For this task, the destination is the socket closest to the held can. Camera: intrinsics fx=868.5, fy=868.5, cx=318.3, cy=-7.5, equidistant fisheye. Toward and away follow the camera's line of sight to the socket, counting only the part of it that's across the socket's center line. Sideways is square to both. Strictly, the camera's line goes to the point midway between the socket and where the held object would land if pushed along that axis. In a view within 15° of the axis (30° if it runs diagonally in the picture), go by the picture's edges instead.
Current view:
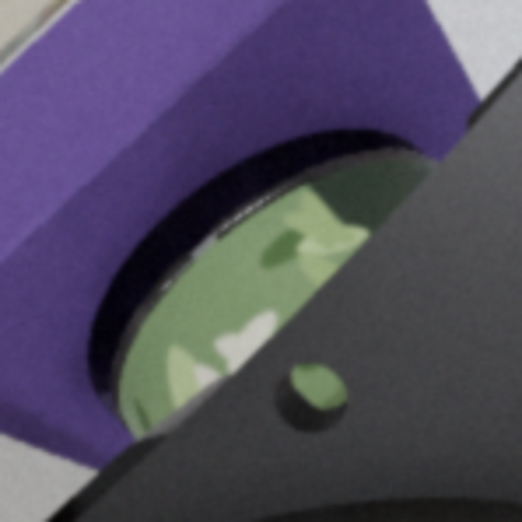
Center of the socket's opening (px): [279, 300]
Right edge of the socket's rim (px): [437, 175]
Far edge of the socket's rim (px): [341, 375]
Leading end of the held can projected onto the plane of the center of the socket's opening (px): [285, 298]

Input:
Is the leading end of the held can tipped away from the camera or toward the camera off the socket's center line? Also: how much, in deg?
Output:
Toward, 4 deg

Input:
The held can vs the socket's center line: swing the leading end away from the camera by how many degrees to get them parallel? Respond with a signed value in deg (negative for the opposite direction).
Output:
4

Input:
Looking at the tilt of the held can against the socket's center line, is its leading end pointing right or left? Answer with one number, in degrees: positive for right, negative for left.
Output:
0

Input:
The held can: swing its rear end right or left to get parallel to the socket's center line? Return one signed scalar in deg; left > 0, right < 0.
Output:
0
